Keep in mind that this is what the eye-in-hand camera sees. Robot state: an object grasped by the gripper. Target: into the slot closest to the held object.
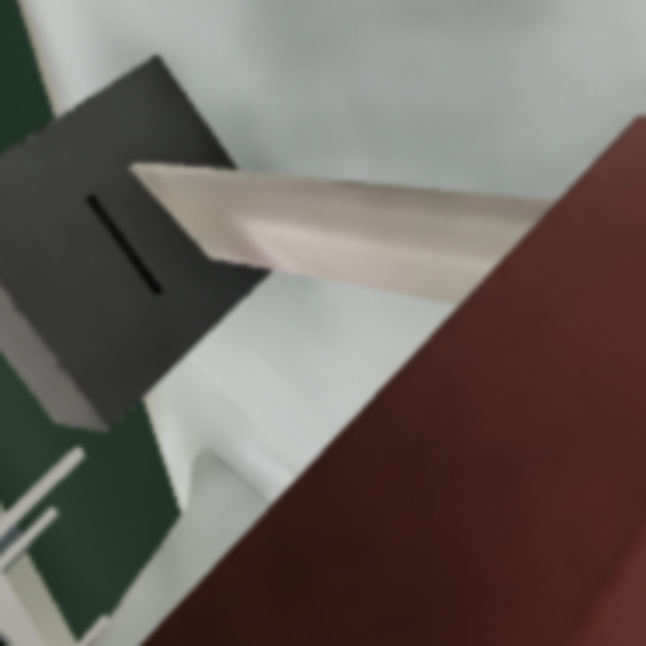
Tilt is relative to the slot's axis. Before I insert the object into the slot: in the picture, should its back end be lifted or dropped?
Lifted
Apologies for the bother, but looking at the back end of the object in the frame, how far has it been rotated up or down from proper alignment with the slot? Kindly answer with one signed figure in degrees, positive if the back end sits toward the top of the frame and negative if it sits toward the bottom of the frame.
-13°
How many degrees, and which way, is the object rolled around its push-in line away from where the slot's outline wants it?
10° counterclockwise.
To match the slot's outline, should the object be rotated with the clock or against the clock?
with
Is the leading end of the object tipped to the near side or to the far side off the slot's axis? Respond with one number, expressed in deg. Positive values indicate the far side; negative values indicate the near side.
-4
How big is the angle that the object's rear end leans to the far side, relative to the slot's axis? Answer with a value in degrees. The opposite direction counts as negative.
+4
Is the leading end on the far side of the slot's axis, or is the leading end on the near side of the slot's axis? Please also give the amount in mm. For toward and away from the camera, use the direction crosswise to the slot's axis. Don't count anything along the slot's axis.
3.4 mm to the far side
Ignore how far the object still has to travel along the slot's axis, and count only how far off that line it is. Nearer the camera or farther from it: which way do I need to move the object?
Nearer the camera.
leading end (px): [171, 211]
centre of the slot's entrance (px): [125, 246]
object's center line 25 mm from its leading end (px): [246, 220]
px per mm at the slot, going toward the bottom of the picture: 5.0
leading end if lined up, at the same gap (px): [160, 236]
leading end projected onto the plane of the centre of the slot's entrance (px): [136, 223]
